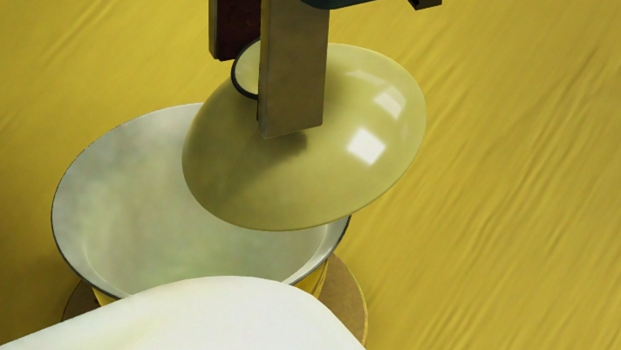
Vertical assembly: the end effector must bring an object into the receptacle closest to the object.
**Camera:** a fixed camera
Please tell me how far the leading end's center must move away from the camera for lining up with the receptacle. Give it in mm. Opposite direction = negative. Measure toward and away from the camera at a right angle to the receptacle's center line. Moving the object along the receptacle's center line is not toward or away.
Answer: -9.2

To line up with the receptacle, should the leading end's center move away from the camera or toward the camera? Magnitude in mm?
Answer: 9.2 mm toward

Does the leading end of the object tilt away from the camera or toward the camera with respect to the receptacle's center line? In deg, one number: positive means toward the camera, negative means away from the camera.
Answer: -3.0

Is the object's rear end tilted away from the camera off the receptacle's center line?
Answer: No
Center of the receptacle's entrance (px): (201, 201)
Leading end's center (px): (303, 137)
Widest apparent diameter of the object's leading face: 252 px
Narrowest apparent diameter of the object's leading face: 174 px
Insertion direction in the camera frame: [0.09, 0.77, 0.63]
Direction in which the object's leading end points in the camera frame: [0.28, 0.70, 0.66]
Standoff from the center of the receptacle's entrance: 12.8 mm
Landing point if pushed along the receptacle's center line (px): (306, 169)
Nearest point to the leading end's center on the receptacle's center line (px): (197, 169)
